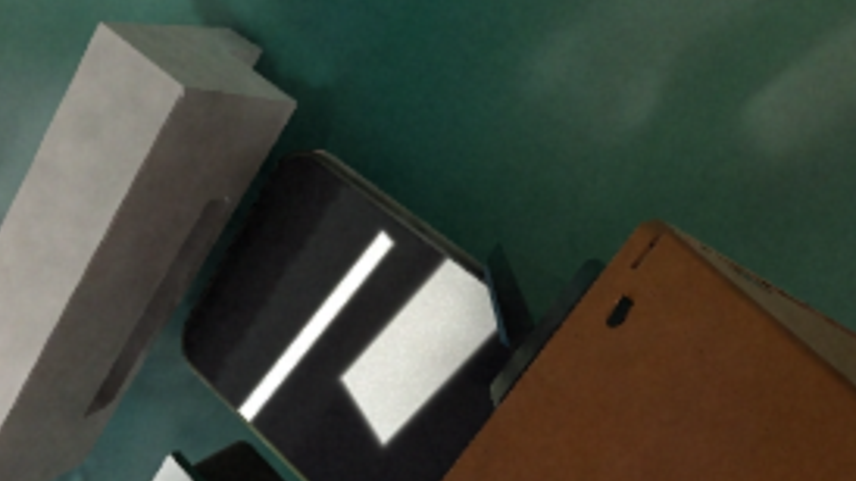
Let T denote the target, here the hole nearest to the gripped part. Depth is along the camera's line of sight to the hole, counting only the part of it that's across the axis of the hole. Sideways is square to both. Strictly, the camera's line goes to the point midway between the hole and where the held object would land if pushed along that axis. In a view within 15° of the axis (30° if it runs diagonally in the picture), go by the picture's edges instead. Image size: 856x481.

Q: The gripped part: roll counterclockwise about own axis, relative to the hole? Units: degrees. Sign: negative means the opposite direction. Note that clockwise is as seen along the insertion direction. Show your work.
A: Across its leading end, its midline runs from (185, 332) to (291, 150)
Matched to the hole, that would run from (186, 331) to (290, 150)
So it's rolled about 1° clockwise
Answer: -1
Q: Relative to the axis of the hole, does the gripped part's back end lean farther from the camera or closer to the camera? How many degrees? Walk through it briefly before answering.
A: If it were straight, the gripped part would be seen about 69° from end-on
It's seen about 66° from end-on
Its back end leans 69 - 66 = 3° closer to the camera, so its leading end points farther from the camera
Answer: Closer, 3°
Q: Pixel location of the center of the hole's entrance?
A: (155, 311)
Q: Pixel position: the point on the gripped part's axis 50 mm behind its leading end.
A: (361, 352)
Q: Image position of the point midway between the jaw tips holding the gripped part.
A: (434, 410)
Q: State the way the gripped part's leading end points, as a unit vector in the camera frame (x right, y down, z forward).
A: [-0.73, -0.56, 0.40]
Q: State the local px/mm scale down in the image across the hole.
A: 3.6
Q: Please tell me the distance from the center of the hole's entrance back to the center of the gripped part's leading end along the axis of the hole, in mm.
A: 2.9 mm
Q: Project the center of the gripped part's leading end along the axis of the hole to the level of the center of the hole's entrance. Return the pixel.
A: (229, 239)
